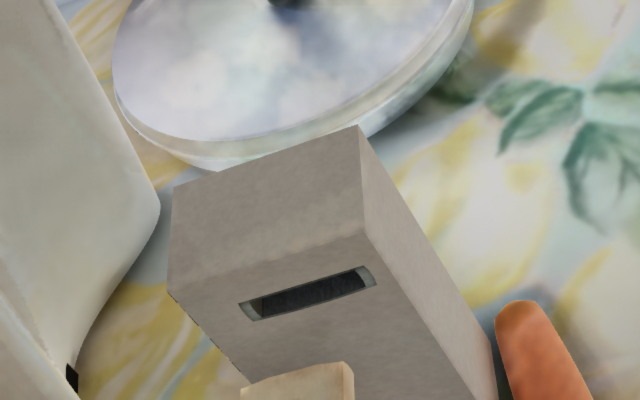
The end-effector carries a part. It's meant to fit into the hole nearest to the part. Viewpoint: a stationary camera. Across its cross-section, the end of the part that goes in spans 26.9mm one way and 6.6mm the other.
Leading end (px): (296, 376)
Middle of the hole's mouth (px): (307, 295)
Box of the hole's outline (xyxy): [251, 271, 363, 316]
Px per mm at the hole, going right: 4.2
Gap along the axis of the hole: 20.1 mm
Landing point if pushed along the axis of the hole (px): (294, 305)
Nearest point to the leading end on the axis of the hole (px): (309, 366)
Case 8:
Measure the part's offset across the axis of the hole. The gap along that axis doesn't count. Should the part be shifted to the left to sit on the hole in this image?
No
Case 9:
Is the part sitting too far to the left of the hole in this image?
Yes
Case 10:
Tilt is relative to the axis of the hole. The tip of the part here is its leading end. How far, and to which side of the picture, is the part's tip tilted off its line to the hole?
2° to the right
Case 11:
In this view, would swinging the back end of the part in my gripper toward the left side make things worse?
Yes
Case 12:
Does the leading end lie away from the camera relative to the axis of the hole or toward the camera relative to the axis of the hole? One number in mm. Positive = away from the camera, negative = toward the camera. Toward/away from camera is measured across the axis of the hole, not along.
3.9
